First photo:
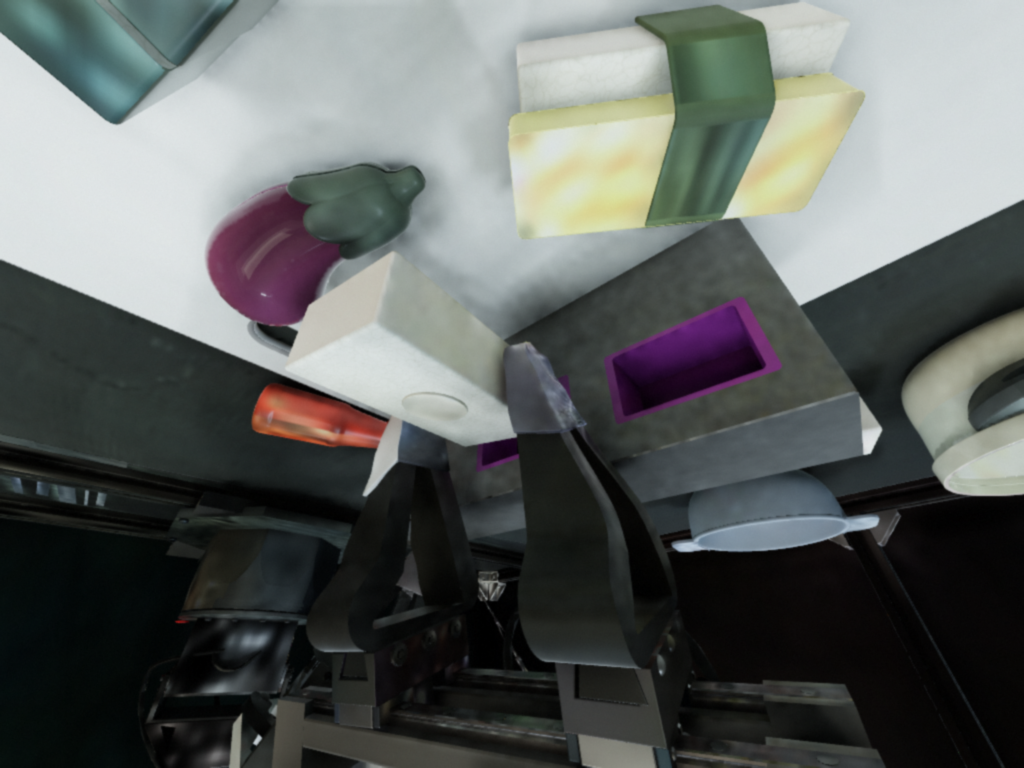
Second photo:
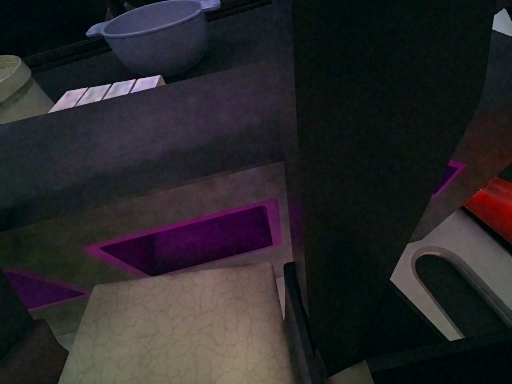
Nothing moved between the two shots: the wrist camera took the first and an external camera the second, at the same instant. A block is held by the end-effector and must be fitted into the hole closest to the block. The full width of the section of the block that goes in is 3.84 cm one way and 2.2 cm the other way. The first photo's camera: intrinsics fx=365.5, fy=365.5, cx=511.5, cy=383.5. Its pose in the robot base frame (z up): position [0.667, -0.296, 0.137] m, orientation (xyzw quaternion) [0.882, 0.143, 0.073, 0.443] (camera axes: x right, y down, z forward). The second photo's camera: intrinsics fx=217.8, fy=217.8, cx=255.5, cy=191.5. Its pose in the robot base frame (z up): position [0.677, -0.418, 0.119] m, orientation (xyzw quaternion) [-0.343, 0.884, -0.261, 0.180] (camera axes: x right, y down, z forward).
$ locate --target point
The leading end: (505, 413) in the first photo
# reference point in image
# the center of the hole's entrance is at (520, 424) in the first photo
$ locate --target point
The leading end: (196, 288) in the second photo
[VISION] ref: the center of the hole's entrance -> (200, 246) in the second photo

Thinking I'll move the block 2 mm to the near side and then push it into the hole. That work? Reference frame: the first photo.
Not yet. That move goes the wrong way. Swing the block's back end 7° to the far side, pivoting on its leading end. Roll it 7° counterclockwise, as seen from its back end. Shift the block 2 mm to the far side. Then push it straight in.

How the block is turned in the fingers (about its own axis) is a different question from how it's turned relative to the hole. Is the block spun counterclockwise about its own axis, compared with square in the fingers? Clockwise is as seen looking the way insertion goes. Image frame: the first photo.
No
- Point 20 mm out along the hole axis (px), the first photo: (488, 403)
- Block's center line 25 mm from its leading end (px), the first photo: (462, 387)
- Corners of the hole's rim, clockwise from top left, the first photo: (484, 414), (561, 380), (567, 436), (481, 466)
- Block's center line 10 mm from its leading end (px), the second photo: (193, 334)
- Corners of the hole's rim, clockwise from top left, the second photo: (97, 247), (265, 204), (273, 245), (151, 276)
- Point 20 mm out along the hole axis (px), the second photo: (204, 325)
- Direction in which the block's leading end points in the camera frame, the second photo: [-0.13, -0.72, 0.68]
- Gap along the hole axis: 12 mm
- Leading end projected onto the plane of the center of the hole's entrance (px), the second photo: (194, 246)
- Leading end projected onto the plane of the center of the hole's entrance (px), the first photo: (523, 425)
